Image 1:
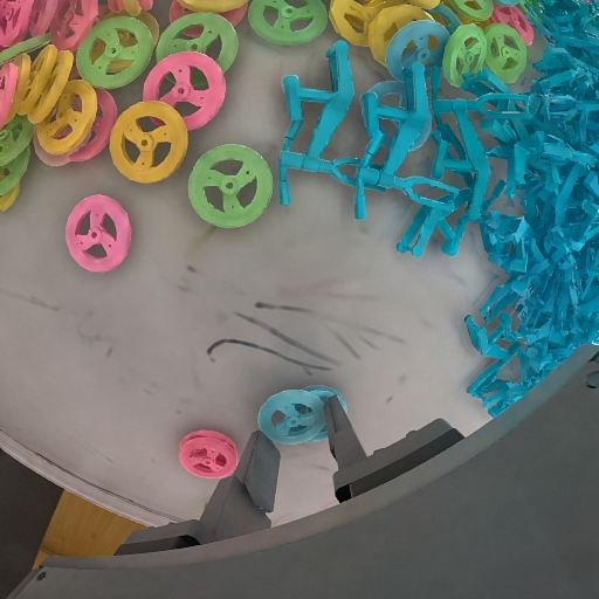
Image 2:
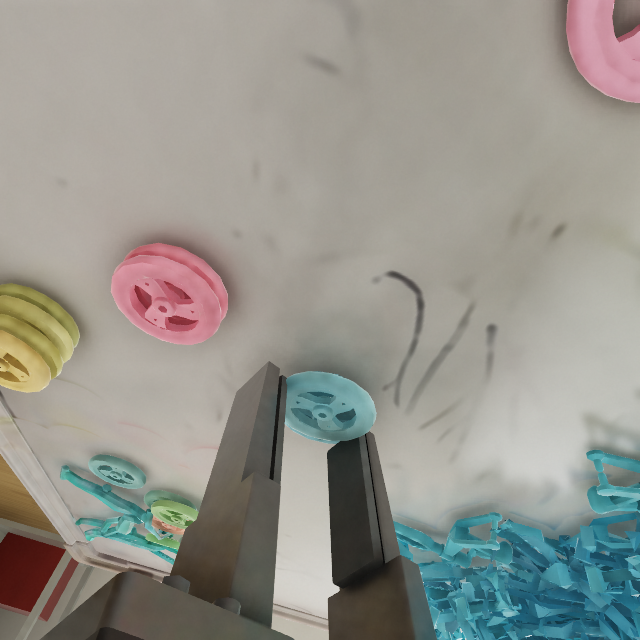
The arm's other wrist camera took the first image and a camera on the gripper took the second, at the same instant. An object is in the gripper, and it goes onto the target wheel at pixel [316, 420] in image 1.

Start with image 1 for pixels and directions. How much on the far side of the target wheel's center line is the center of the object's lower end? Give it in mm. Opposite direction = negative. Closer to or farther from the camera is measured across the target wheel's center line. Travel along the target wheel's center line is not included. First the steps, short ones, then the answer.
Image 1: leading end at (292, 414), target wheel at (316, 420)
Image 2: leading end at (325, 401), target wheel at (322, 421)
Let g be the gap along the axis, d the offset away from image 1's camera, and s the offset to the right in image 1
s ≈ -9.8 mm
In image 1 it looks -5.4 mm out along the axis: 0.69 g + 0.72 d + 0.04 s = -5.4
In image 2 it looks -0.3 mm across the axis (right is positive): -0.77 d + 0.63 s = -0.3
Solving: g = 0.7 mm, d = -7.6 mm
=> -7.6
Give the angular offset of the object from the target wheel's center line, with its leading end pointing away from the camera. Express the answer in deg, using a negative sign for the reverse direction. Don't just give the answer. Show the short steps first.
If it were straight, the object would be seen about 41° from end-on
It's seen about 41° from end-on
Its rear end leans 41 - 41 = 0°
=> 0
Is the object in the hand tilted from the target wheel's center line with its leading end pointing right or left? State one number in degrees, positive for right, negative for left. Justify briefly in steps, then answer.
Leading end at (292, 414)
10 mm back along its center line: (295, 429)
If it were straight, that would be at (295, 430)
The difference has a component of 0.1 px left
At about 2.39 px/mm, that's 0.1 / 2.39 = 0.0 mm
Its rear end leans asin(0.0 / 10) = 0° that way
=> 0
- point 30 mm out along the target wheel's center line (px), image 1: (330, 469)
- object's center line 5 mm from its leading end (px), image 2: (322, 415)
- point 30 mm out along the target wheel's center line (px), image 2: (300, 515)
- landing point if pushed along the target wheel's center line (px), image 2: (326, 399)
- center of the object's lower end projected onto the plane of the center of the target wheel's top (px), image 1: (292, 413)
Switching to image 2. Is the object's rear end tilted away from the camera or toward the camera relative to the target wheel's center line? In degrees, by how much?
toward, 1°
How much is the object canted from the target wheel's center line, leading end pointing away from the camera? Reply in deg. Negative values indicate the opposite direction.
1
